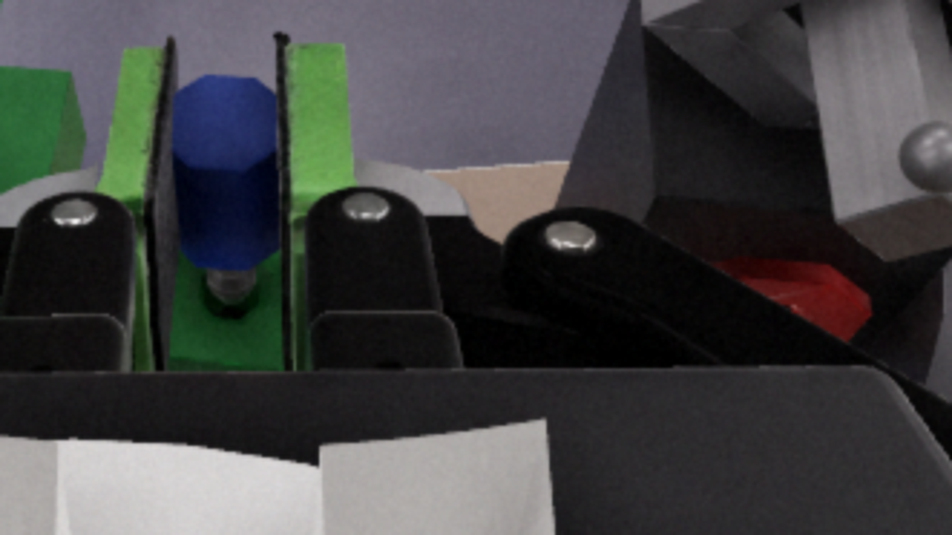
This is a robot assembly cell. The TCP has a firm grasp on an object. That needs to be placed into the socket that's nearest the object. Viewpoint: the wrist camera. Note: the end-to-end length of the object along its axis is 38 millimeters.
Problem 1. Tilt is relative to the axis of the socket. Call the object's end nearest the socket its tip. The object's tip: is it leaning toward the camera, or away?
toward
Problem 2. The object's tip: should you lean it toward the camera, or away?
away
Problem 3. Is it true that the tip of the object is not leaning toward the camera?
No
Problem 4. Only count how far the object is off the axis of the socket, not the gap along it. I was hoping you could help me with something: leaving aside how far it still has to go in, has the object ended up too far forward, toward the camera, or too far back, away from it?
forward
